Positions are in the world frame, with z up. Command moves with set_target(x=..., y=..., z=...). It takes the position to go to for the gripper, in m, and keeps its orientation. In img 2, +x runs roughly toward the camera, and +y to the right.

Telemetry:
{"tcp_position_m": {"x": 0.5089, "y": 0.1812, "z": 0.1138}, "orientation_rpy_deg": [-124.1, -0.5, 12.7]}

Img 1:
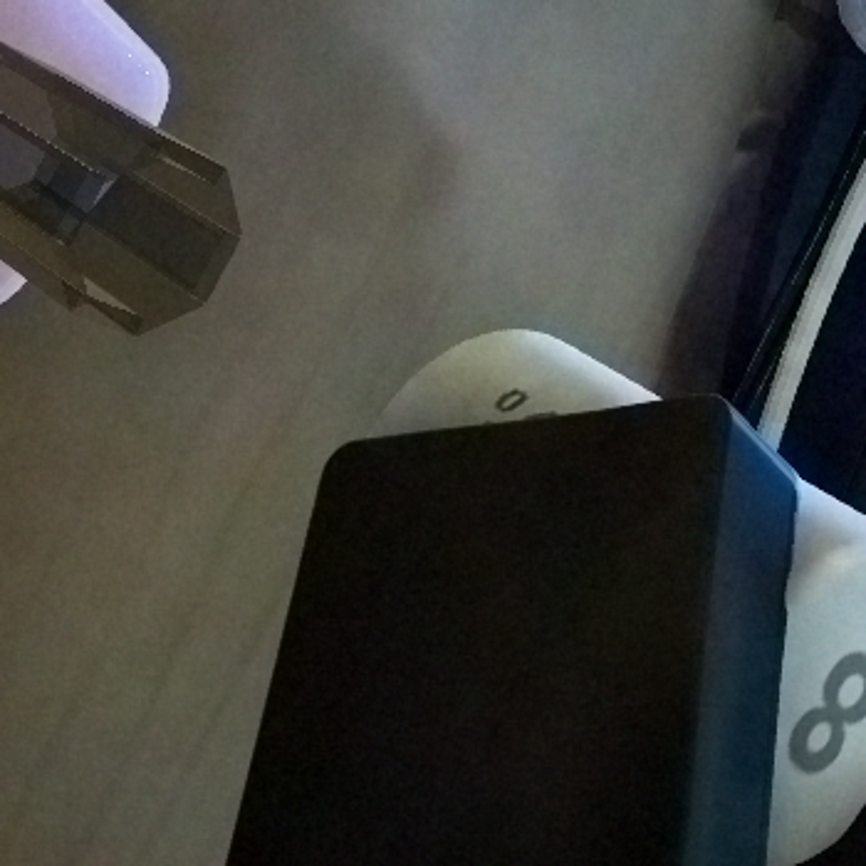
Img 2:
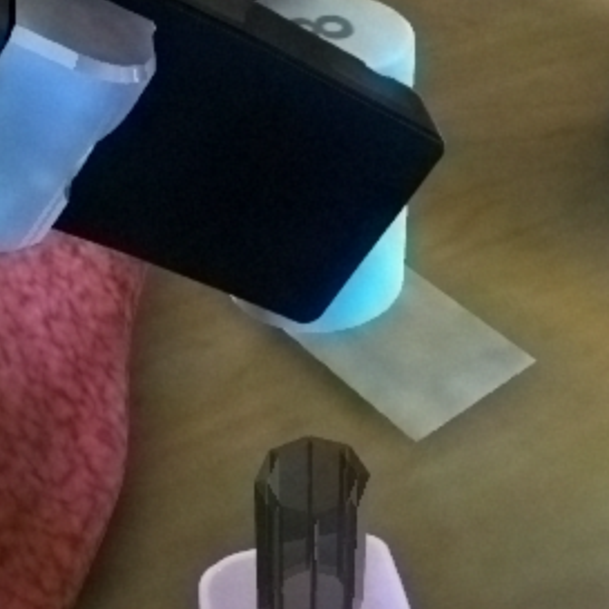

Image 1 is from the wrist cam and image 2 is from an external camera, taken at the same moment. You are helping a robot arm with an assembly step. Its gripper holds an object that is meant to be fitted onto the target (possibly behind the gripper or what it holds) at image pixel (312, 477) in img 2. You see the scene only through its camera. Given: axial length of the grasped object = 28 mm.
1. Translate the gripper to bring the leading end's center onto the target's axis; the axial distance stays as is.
set_target(x=0.5056, y=0.1810, z=0.1138)

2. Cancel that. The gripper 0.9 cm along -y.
set_target(x=0.5089, y=0.1722, z=0.1138)
